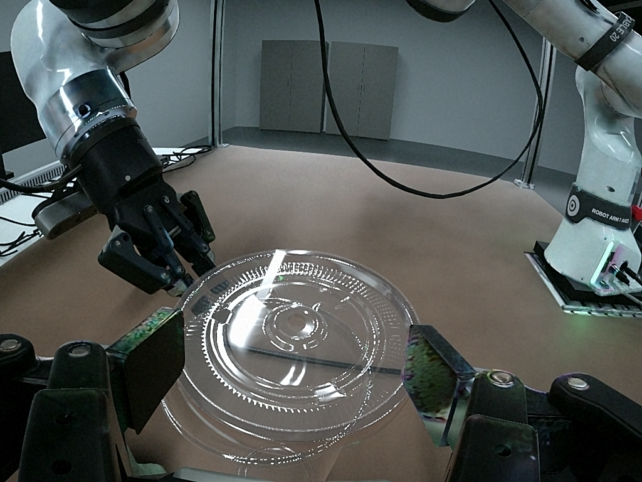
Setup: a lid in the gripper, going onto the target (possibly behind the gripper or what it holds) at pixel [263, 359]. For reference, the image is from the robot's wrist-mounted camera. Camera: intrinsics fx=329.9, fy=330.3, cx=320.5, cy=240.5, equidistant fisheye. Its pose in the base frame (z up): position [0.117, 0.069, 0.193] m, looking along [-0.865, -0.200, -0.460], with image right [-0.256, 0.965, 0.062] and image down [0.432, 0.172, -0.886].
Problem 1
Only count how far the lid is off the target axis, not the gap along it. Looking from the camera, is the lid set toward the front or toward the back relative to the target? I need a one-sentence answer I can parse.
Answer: It is set toward the front.
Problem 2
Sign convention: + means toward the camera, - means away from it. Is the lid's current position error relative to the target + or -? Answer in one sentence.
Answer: The error is +.
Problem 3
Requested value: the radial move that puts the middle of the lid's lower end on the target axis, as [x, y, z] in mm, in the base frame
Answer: [2.5, -14.1, 0.0]
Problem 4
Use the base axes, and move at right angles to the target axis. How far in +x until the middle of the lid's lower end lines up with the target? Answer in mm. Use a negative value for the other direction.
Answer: 2.5
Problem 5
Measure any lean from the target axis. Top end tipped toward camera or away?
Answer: toward
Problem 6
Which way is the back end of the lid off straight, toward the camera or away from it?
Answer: Toward the camera, by 4.1°.
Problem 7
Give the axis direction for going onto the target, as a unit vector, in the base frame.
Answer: [0.00, 0.00, -1.00]
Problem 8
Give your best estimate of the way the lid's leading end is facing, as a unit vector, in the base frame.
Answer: [-0.06, -0.03, -1.00]
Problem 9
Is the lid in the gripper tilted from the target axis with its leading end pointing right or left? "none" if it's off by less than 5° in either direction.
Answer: none
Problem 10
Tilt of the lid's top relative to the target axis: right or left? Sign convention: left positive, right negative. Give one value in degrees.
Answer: -0.5
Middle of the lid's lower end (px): (295, 339)
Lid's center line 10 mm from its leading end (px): (296, 322)
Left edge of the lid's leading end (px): (174, 337)
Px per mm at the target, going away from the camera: 1.7
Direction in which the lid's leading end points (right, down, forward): [-0.08, 0.85, 0.52]
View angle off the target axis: 42.0°
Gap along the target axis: 15.0 mm
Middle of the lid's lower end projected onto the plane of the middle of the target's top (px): (295, 363)
